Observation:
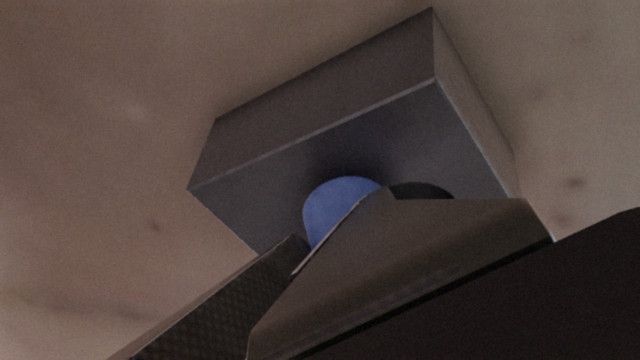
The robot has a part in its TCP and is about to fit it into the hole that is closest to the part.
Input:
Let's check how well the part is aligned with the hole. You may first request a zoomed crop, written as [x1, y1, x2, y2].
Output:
[180, 0, 530, 350]
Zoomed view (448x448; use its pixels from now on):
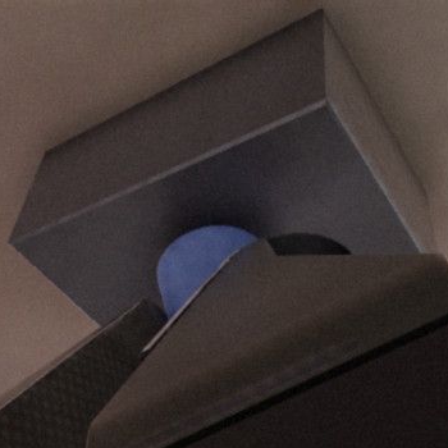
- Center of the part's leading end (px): x=213, y=269
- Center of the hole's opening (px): x=300, y=274
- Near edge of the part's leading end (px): x=212, y=224
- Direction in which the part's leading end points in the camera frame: [-0.10, -0.60, 0.79]
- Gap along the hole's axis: 4.7 mm
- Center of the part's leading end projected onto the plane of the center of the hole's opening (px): x=215, y=250
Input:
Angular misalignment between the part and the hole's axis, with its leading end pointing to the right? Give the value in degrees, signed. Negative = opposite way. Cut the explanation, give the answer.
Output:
-13
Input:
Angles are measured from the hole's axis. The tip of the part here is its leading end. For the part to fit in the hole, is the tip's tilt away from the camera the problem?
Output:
Yes
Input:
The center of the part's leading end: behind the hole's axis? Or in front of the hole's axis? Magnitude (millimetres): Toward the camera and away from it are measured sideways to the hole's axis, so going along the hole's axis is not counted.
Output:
In front, 4.8 mm
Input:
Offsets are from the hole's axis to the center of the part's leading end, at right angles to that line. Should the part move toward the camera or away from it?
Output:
away
